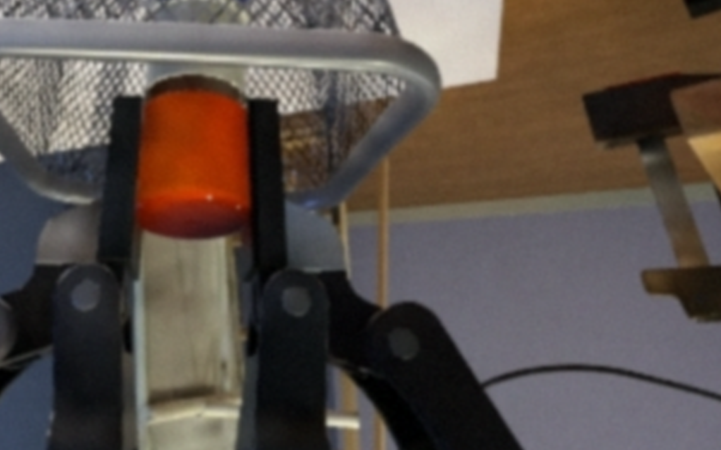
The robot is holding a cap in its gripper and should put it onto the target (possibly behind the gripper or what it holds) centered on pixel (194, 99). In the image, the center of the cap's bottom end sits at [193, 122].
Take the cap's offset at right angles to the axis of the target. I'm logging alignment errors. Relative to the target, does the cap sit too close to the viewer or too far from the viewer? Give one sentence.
It sits too far from the viewer.

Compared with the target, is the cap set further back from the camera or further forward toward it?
Further back

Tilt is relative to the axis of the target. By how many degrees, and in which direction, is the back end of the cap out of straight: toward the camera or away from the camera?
6°, toward the camera

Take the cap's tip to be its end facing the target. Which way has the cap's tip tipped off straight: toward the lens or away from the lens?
Away from the lens, by 6°.

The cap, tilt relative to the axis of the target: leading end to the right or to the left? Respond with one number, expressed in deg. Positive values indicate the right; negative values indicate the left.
-1
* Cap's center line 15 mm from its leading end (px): [192, 180]
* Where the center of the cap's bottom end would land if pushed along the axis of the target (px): [194, 107]
